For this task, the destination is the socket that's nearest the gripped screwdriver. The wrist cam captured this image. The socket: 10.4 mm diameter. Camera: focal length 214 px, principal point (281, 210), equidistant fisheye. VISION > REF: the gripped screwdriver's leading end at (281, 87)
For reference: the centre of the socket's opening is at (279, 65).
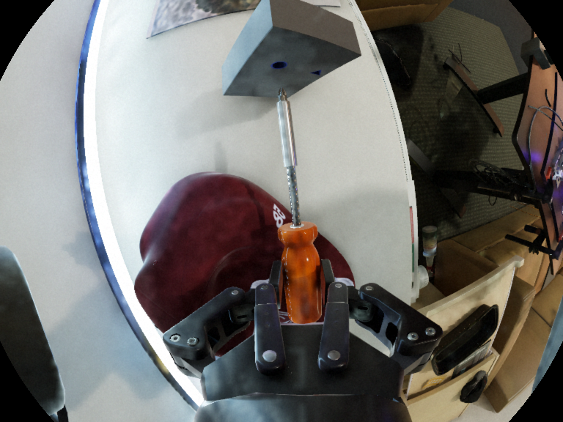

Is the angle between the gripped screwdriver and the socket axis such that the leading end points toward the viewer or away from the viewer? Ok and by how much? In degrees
toward, 1°
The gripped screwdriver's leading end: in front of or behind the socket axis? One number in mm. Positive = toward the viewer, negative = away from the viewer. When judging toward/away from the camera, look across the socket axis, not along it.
-2.5
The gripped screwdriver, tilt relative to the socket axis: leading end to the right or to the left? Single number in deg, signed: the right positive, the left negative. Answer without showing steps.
-1
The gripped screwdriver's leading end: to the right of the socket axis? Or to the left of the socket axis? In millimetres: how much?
left, 0.4 mm
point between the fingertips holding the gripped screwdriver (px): (301, 269)
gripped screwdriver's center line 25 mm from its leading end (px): (285, 118)
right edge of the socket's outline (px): (286, 64)
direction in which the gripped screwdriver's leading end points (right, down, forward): [-0.11, -0.98, -0.18]
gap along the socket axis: 18.3 mm
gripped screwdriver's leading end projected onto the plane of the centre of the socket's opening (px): (278, 66)
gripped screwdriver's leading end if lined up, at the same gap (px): (281, 86)
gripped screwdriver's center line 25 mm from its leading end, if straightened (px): (284, 118)
